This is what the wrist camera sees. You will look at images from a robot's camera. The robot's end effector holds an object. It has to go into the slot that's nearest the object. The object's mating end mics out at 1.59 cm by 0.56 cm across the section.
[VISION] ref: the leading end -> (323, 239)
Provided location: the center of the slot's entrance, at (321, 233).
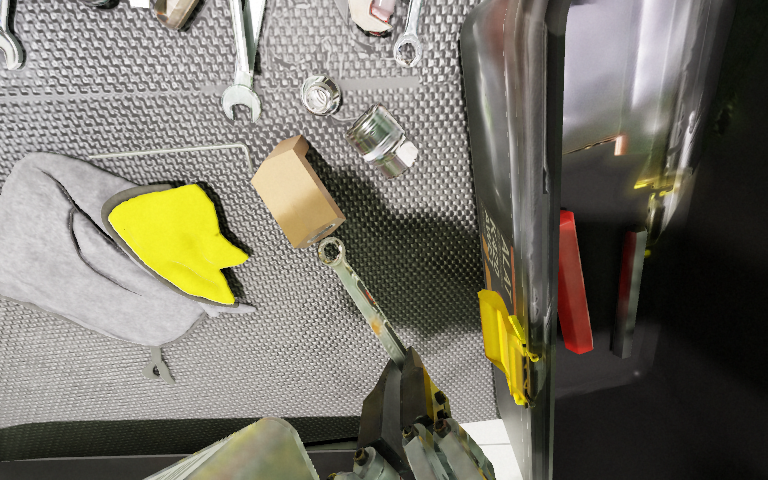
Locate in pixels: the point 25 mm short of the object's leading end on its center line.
(347, 277)
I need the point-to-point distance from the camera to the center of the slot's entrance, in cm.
19.1 cm
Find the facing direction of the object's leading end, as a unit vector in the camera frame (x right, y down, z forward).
[-0.54, -0.83, 0.12]
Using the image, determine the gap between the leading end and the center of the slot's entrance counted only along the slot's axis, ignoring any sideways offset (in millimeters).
3.4 mm
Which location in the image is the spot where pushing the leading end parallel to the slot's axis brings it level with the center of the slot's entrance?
(320, 234)
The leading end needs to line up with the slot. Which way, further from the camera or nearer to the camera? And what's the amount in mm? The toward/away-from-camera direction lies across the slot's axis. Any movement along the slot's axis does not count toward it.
Hard to tell from this view: probably between 5.0 mm nearer and 7.0 mm further. A closer look or another angle would help.
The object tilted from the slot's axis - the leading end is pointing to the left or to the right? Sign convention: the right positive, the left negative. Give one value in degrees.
1.3
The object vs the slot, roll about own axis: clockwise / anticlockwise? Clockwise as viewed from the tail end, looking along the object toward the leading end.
Anticlockwise
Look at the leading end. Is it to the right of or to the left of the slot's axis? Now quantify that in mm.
Left, 0.7 mm
